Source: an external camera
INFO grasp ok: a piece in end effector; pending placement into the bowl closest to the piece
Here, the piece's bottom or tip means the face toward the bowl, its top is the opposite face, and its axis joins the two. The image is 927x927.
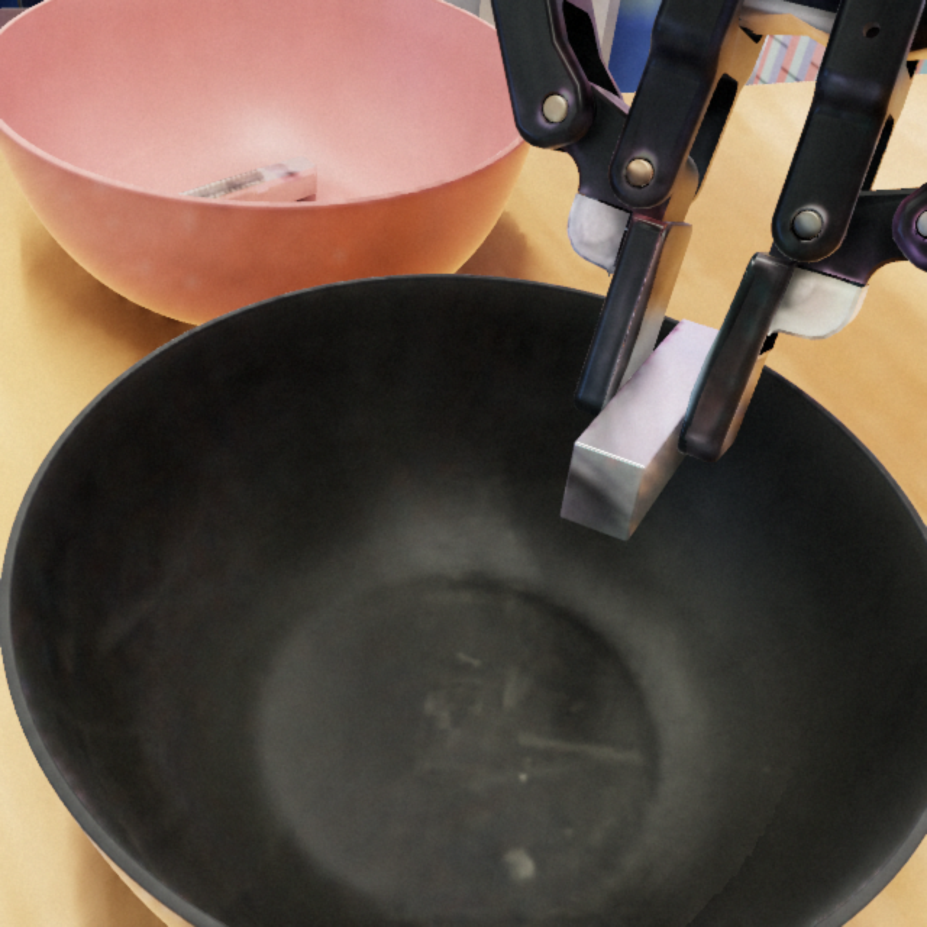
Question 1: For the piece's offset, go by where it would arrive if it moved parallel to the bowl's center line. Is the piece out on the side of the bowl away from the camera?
Yes
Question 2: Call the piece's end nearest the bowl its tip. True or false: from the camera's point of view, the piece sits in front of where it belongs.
False
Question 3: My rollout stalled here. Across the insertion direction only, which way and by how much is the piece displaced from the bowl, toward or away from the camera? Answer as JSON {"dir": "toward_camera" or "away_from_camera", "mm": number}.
{"dir": "away_from_camera", "mm": 26.0}
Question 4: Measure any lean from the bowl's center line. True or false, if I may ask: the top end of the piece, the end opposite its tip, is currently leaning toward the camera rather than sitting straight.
False
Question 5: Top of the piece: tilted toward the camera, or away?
Away
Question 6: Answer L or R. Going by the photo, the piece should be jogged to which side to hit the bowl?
L
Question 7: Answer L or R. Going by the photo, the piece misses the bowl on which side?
R
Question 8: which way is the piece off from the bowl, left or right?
right
